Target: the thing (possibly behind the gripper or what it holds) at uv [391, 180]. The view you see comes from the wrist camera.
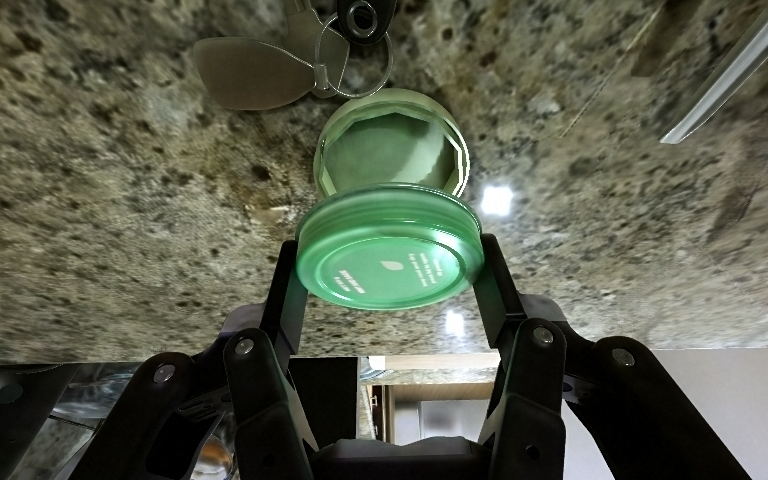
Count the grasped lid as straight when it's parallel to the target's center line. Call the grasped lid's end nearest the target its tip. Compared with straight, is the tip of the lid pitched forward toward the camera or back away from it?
The tip is pitched forward toward the camera.
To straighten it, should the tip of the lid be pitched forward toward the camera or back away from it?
The tip should be pitched back away from the camera.
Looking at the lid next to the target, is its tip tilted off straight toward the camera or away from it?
Its tip is tilted off toward the camera.
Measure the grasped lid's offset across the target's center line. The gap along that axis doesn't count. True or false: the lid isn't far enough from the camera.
False
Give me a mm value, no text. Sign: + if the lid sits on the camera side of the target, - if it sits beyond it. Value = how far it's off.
-11
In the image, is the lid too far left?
Yes
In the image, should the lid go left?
No
